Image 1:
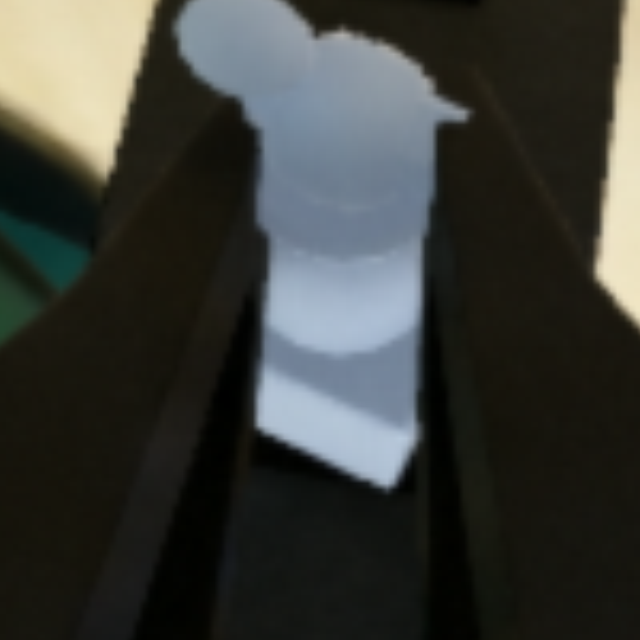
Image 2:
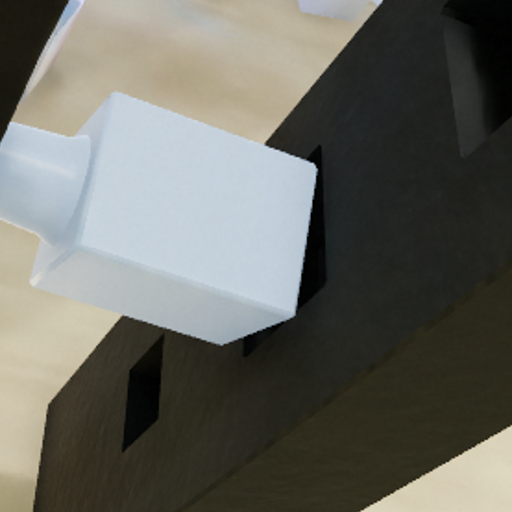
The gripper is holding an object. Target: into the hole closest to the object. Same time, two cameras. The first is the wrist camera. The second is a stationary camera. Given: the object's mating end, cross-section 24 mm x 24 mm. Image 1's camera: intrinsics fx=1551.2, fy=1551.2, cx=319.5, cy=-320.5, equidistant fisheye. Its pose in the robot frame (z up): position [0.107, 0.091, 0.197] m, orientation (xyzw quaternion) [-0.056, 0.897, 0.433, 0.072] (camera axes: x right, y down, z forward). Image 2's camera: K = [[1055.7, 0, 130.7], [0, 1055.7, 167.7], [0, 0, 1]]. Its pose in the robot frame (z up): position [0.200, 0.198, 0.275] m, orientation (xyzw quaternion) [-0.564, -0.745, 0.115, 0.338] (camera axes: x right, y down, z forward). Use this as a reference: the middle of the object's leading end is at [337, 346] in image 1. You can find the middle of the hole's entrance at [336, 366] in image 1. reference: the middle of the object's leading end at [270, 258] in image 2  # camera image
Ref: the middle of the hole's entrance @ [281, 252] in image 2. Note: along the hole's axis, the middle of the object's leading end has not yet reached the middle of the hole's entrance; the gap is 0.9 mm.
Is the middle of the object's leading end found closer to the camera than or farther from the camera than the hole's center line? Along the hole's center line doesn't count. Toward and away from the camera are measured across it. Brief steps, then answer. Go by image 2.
Image 2: leading end at [270, 258], hole at [281, 252]
Image 1: leading end at [337, 346], hole at [336, 366]
Let g be the gap along the axis, d the offset away from image 2's camera, and s the offset downward in image 2
s ≈ 1.4 mm
In image 2 it looks 1.4 mm out along the axis: 0.92 g + 0.4 d = 1.4
In image 1 it looks 0.2 mm across the axis (right is positive): 0.77 d - 0.64 s = 0.2
Solving: g = 0.9 mm, d = 1.4 mm
So: Farther
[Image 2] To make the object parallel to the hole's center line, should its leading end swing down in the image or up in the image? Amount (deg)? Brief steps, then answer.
Leading end at [270, 258]
30 mm back along its center line: [87, 197]
If it were straight, that would be at [86, 202]
The difference has a component of 5.6 px up in the image
At about 6.88 px/mm, that's 5.6 / 6.88 = 0.8 mm
Its back end leans asin(0.8 / 30) = 2° that way, so its leading end points down in the image
So: 2 degrees up
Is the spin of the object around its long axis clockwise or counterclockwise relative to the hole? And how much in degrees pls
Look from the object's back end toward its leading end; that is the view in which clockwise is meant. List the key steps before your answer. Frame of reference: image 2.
Across its leading end, its midline runs from [257, 334] to [281, 187]
Matched to the hole, that would run from [268, 327] to [271, 196]
So it's rolled about 16° clockwise
So: 16 degrees clockwise
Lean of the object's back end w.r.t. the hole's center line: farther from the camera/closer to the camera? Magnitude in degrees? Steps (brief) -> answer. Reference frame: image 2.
If it were straight, the object would be seen about 67° from end-on
It's seen about 67° from end-on
Its back end leans 67 - 67 = 0°
So: 0 degrees
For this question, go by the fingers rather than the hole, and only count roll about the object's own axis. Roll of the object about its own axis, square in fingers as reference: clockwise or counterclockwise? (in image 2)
Clockwise
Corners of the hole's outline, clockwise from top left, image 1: [244, 240], [470, 276], [434, 496], [196, 455]
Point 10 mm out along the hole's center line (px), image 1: [335, 344]
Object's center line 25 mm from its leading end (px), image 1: [340, 285]
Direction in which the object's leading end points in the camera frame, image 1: [0.00, 0.61, 0.79]
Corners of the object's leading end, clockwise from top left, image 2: [248, 208], [320, 163], [296, 318], [223, 347]
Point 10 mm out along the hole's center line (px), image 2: [222, 234]
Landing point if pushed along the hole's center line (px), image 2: [275, 260]
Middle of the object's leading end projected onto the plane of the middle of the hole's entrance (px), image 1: [337, 348]
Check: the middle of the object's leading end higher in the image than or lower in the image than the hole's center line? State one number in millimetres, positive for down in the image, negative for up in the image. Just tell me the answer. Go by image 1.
-2.1
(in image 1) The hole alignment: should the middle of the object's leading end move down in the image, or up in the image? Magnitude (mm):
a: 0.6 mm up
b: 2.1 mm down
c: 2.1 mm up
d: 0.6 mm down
b
